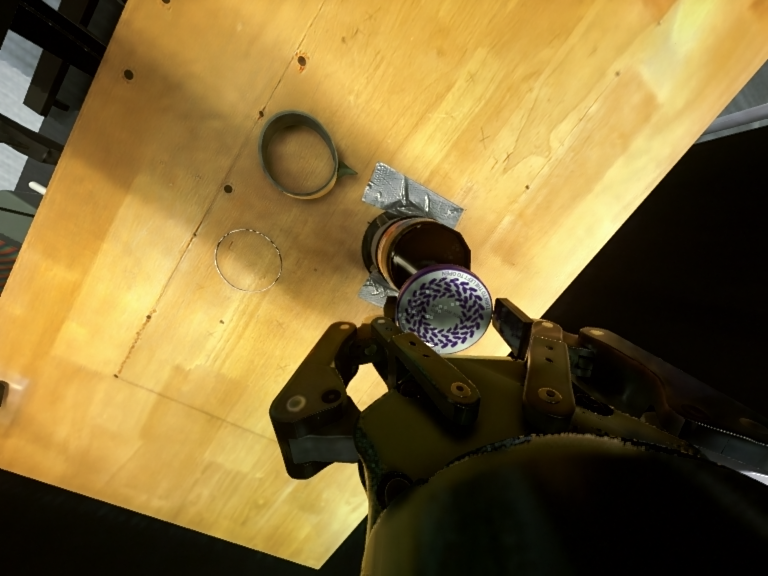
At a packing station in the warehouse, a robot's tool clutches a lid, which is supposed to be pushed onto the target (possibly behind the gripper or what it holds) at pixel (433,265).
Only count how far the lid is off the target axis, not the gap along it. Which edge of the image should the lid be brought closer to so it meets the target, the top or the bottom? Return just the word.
top
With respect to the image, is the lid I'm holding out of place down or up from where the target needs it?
down
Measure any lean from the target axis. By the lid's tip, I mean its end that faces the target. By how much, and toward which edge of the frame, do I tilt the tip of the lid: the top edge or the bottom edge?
4° toward the bottom edge
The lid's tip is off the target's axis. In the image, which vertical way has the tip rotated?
Up
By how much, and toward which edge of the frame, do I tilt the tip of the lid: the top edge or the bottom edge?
4° toward the bottom edge
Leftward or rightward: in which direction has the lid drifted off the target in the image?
Rightward
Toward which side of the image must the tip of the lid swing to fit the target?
Left
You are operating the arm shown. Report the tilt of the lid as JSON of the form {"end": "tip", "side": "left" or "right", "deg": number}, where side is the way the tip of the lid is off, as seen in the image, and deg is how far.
{"end": "tip", "side": "right", "deg": 9}
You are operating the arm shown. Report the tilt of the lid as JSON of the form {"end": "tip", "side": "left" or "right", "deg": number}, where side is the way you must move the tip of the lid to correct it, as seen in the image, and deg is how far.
{"end": "tip", "side": "left", "deg": 9}
